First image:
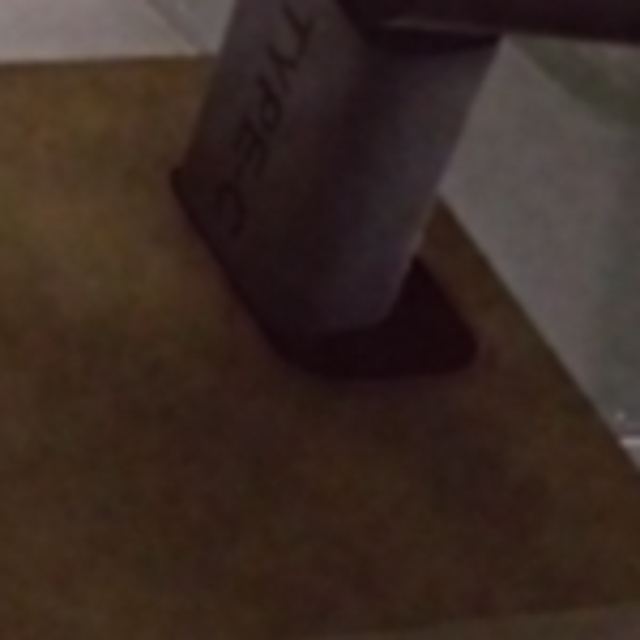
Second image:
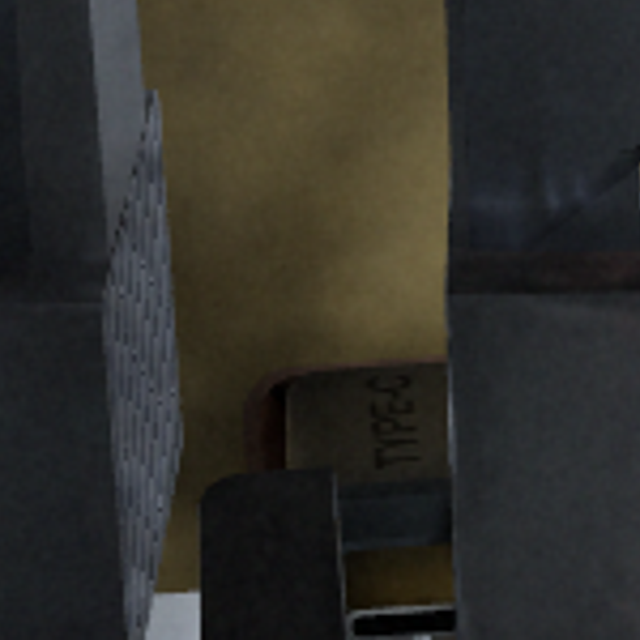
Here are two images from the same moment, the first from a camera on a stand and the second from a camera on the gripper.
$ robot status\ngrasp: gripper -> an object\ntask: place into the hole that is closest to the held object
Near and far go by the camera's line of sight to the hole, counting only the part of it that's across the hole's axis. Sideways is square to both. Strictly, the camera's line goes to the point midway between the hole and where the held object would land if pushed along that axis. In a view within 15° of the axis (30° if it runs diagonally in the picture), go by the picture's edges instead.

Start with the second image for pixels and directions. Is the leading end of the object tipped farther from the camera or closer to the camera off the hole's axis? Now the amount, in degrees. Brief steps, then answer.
Leading end at [389, 416]
20 mm back along its center line: [407, 570]
If it were straight, that would be at [410, 597]
The difference has a component of 26.3 px closer to the camera
At about 15.01 px/mm, that's 26.3 / 15.01 = 1.8 mm
Its tail end leans asin(1.8 / 20) = 5° that way, so its leading end points farther from the camera
So: farther, 5°
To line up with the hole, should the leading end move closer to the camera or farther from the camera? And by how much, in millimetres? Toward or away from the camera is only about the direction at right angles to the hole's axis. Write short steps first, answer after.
The second image: leading end at [389, 416], hole at [395, 446]
The first image: leading end at [280, 244], hole at [321, 261]
Let g be the gap along the axis, d the offset away from the second image's camera, and s the offset to the right in the second image
s ≈ -0.2 mm
In the second image it looks -1.9 mm out along the axis: 0.52 g + 0.85 d = -1.9
In the first image it looks 0.0 mm out along the axis: 0.84 g + 0.38 d + 0.39 s = 0.0
Solving: g = 1.5 mm, d = -3.2 mm
So: farther, 3.2 mm
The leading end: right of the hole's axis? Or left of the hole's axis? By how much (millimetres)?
left, 0.2 mm
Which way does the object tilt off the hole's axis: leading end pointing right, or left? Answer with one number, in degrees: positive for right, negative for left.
0
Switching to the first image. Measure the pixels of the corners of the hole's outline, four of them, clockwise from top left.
[150, 158], [342, 148], [499, 370], [297, 386]
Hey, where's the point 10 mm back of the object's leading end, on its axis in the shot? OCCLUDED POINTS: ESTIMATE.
[342, 76]
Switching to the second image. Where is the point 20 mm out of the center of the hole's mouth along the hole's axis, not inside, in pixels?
[416, 628]
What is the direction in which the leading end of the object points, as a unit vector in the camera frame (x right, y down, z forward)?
[-0.03, -0.21, 0.98]
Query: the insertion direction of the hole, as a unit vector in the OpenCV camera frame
[-0.04, -0.29, 0.96]
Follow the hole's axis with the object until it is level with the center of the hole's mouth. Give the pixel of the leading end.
[388, 404]
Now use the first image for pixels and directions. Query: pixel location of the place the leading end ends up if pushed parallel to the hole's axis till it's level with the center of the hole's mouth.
[269, 269]
